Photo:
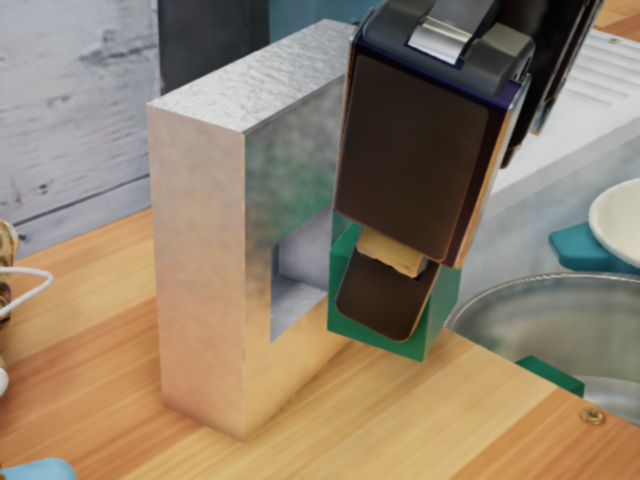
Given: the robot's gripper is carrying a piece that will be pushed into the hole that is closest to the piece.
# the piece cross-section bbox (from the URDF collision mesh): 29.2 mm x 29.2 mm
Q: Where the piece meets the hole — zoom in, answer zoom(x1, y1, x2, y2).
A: zoom(220, 100, 530, 410)
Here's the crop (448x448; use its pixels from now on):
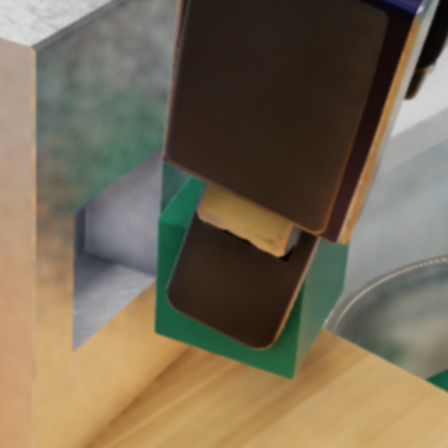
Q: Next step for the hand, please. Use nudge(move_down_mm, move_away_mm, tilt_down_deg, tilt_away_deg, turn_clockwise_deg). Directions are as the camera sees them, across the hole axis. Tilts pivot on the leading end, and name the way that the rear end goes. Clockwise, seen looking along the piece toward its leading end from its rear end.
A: nudge(6.7, -17.6, 2, -6, 7)
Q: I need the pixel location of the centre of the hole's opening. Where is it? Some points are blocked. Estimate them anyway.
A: (118, 247)
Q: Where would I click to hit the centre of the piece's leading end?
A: (186, 234)
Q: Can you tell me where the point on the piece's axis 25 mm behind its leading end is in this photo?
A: (305, 272)
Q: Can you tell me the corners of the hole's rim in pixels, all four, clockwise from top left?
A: (74, 211), (163, 144), (157, 278), (72, 353)
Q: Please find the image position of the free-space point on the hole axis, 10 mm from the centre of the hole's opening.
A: (164, 264)
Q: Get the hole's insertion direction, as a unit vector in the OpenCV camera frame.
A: [-0.85, -0.29, 0.44]
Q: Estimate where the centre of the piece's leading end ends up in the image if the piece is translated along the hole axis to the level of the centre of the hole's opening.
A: (167, 227)
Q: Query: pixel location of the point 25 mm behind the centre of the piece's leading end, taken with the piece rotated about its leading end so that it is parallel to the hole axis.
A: (300, 274)
